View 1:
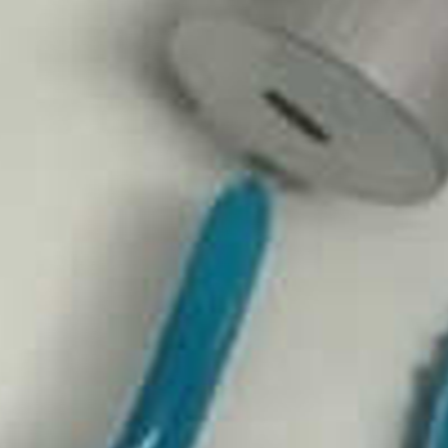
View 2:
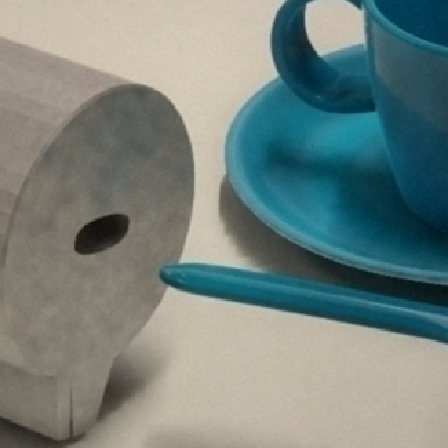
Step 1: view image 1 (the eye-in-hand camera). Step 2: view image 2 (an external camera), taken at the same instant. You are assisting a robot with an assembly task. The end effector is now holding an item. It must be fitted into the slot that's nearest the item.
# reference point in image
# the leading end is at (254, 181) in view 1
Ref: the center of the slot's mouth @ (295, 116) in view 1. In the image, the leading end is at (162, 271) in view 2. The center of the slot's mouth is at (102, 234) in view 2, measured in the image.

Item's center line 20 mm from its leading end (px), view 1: (214, 289)
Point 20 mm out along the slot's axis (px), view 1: (231, 211)
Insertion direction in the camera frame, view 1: [0.58, -0.80, 0.14]
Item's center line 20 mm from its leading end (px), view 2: (272, 292)
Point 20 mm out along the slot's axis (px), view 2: (196, 269)
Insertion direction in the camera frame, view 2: [-0.79, -0.29, 0.54]
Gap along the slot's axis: 12.2 mm
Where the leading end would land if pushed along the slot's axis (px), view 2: (106, 250)
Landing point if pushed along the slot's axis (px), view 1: (293, 124)
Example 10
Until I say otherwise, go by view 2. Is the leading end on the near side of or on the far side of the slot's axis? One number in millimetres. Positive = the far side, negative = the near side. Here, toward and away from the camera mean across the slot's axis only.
2.9
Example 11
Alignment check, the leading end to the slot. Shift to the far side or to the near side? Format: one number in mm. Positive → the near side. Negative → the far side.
2.9
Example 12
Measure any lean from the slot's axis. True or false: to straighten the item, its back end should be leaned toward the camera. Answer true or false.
true
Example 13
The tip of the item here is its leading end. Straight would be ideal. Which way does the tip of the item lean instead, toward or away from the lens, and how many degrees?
Toward the lens, 9.4°
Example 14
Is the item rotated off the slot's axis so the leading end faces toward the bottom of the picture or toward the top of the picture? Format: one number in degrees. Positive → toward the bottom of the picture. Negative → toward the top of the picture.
9.1
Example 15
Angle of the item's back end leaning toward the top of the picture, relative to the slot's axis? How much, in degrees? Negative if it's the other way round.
9.1
